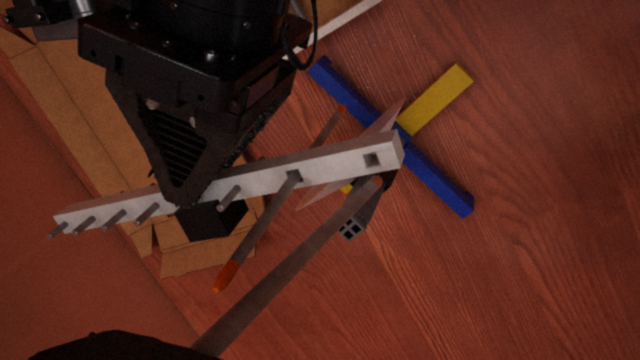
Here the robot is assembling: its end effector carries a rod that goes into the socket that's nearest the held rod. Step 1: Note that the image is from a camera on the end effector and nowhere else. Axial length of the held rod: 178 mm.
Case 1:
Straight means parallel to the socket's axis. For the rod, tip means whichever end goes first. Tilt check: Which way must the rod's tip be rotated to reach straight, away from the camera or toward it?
The tip must be rotated 12° toward the camera.
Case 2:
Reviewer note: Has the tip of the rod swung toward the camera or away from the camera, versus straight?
The tip has swung 12° away from the camera.
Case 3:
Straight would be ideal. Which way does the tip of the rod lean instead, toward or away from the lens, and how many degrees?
Away from the lens, 12°
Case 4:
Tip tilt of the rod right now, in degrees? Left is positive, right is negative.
-8°
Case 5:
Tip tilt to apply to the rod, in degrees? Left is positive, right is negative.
+8°
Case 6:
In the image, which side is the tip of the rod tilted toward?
Right
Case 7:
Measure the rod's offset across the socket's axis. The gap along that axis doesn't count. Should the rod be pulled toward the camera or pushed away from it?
pulled
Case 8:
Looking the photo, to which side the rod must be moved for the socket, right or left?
Left
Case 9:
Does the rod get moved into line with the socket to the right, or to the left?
left
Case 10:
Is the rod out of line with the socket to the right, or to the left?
right
